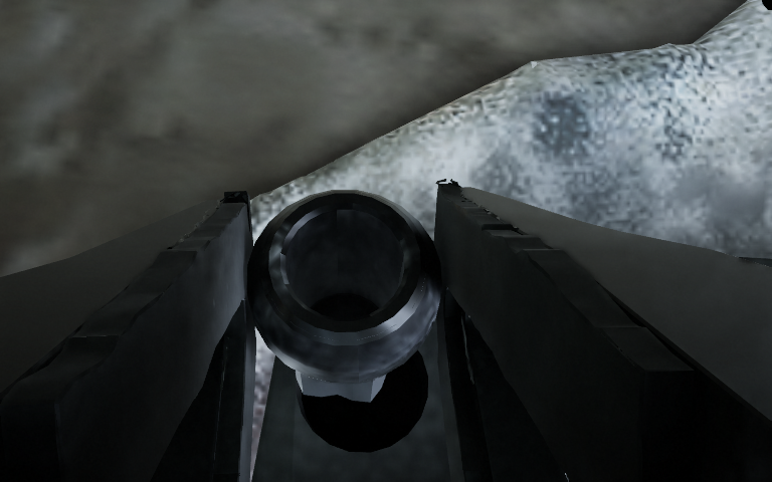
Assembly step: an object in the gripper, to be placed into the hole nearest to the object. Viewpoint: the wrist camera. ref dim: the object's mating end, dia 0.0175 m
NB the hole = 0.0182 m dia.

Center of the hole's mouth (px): (362, 384)
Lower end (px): (344, 344)
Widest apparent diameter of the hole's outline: 133 px
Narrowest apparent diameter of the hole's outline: 131 px
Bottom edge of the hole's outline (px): (361, 452)
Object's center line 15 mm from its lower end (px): (344, 304)
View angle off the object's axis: 18 degrees
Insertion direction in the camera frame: [-0.04, 0.25, 0.97]
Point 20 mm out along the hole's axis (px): (364, 368)
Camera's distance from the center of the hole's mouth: 12.5 cm
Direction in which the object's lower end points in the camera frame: [-0.05, 0.42, 0.91]

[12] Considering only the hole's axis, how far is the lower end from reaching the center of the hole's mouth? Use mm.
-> Unclear from nearly end-on: probably 5 to 18 mm. A side view would help.
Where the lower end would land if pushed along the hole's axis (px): (344, 350)
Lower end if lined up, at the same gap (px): (362, 379)

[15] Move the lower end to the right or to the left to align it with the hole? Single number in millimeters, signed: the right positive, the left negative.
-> 2.5

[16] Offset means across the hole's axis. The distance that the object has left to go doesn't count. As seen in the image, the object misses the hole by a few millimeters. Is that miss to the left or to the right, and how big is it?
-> To the left, 2.5 mm

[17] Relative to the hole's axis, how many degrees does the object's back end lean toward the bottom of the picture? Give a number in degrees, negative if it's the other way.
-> -10

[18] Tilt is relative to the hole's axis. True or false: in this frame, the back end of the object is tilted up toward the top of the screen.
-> True

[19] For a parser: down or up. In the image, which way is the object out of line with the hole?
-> up

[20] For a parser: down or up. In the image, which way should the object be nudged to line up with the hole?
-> down
